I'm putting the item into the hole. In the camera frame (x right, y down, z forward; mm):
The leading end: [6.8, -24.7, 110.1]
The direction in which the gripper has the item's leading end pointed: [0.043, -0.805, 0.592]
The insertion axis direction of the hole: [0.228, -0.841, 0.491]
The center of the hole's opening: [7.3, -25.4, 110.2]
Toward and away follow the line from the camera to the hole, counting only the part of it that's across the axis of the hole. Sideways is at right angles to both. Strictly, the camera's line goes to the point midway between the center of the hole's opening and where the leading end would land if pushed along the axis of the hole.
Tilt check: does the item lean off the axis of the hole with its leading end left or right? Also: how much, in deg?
Left, 9.8 deg

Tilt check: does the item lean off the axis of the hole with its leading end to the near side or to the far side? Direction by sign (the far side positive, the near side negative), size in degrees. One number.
7.5

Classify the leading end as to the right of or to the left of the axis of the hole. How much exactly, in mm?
Left, 0.3 mm
